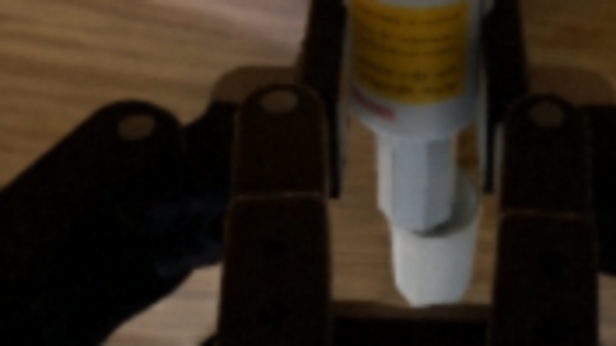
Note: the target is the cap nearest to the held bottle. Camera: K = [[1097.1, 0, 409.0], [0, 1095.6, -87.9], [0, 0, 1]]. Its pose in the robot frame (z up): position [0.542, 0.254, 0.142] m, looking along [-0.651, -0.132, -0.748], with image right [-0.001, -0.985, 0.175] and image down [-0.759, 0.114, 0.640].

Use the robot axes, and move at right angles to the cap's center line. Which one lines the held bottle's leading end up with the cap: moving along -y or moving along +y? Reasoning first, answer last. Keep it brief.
Move right ≈ 3.5 mm, along [0.00, -0.98, 0.20]
Move farther from the camera ≈ 7.0 mm, along [0.00, -0.20, -0.98]
y: 3.5 × -0.98 + 7.0 × -0.2 = -4.8 mm
Final answer: -y
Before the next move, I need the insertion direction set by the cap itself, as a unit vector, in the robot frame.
[-1.00, 0.00, 0.00]
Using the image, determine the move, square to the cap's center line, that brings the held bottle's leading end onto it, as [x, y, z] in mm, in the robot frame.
[0.0, -4.8, -6.2]
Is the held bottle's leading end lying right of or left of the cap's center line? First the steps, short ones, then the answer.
Leading end at (416, 200), cap at (434, 196)
Gap along the axis ≈ 8.5 mm
Pushed straight in, it lands at (416, 225)
Its miss has a component of 17.3 px left
Scale that way ≈ 4.97 px/mm
Offset = 17.3 / 4.97 = 3.5 mm
Final answer: Left
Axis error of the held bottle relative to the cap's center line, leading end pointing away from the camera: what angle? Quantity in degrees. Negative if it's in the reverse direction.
-5
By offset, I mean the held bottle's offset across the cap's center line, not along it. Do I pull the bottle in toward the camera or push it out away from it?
Push it out away from the camera, 7.0 mm.
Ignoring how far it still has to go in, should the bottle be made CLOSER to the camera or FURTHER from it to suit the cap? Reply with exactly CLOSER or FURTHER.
FURTHER
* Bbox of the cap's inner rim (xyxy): [394, 163, 474, 231]
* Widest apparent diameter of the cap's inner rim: 81 px
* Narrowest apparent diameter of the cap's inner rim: 67 px
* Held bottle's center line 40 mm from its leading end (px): (417, 47)
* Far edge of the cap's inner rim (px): (434, 162)
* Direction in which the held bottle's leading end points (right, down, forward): [0.00, 0.81, 0.58]
